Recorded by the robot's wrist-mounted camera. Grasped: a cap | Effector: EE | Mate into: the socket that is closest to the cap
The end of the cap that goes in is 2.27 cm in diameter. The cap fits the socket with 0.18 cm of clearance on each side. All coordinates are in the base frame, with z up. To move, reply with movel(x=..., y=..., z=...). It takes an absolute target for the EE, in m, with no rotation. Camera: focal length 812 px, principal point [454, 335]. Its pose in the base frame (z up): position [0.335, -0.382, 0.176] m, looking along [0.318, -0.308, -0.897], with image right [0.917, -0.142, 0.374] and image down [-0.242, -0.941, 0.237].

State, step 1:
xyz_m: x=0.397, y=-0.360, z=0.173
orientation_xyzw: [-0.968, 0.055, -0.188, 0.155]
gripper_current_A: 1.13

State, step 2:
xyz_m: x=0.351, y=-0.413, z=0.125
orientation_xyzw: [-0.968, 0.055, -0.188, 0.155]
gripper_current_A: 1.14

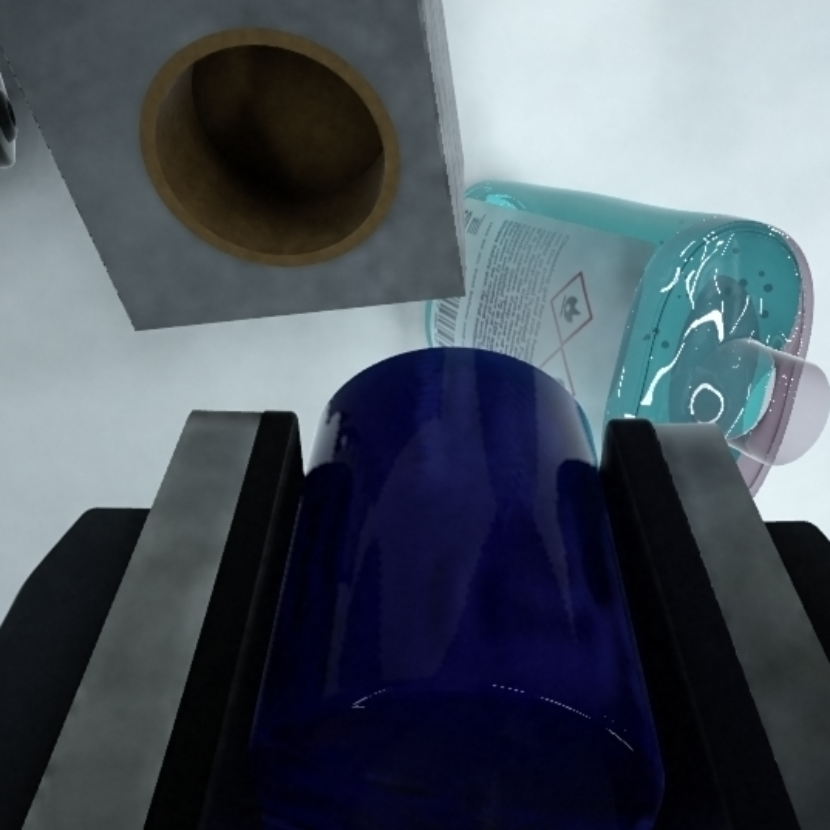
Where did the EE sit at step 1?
x=0.397, y=-0.360, z=0.173
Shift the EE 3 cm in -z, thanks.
movel(x=0.351, y=-0.413, z=0.095)
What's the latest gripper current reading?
1.14 A
